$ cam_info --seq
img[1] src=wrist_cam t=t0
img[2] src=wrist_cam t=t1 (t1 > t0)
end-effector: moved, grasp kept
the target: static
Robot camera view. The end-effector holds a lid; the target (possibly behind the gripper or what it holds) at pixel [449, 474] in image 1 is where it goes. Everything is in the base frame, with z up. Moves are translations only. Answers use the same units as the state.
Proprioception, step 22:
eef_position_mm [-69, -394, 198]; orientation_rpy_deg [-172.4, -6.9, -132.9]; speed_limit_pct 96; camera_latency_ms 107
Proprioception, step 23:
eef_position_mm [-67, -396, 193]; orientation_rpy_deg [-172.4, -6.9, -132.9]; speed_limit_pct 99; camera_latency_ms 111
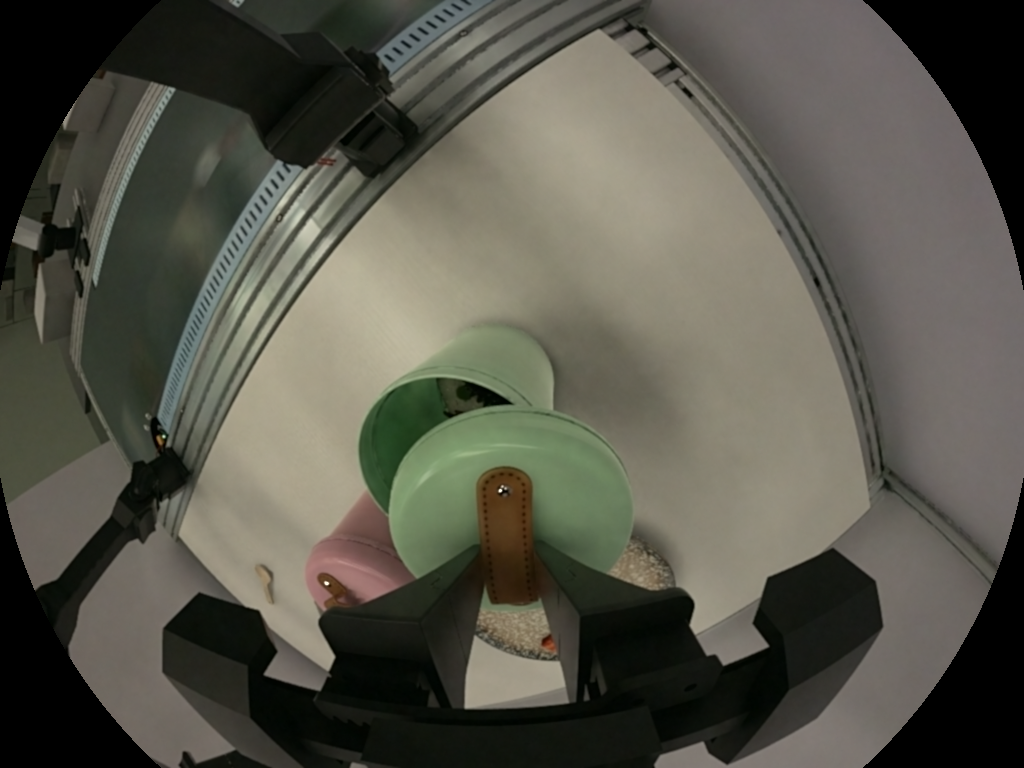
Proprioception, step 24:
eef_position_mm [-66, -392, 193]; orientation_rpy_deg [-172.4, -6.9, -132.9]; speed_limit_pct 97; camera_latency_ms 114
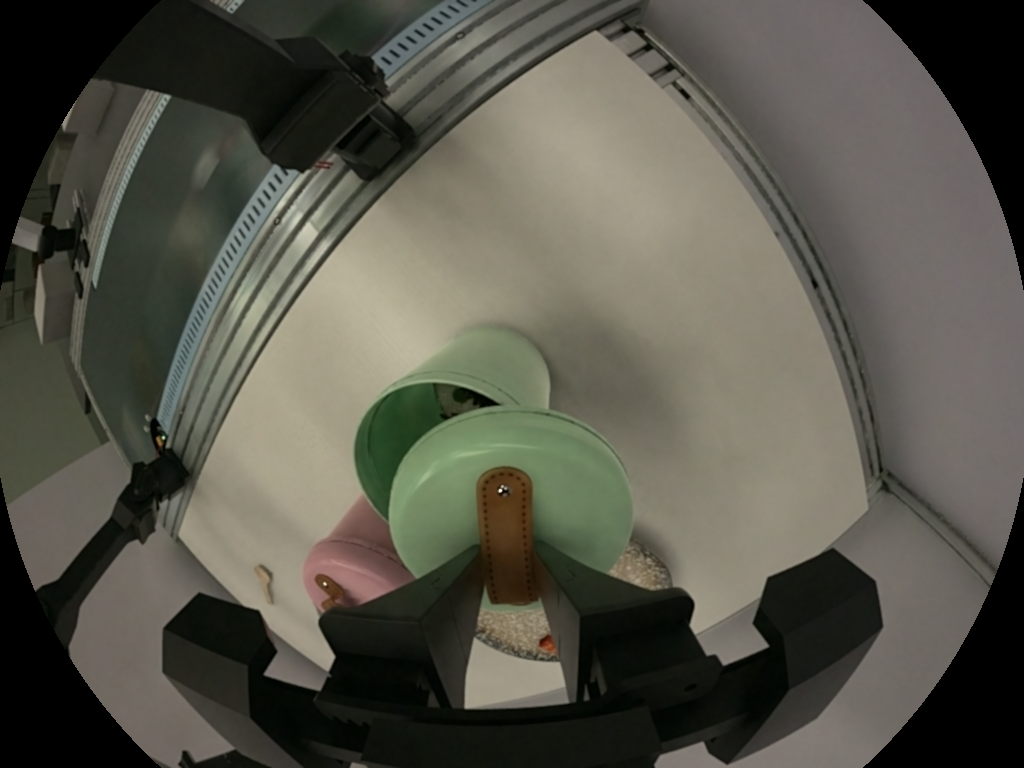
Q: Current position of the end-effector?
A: [-66, -392, 193]

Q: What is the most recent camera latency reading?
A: 114 ms

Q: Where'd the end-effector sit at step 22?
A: [-69, -394, 198]
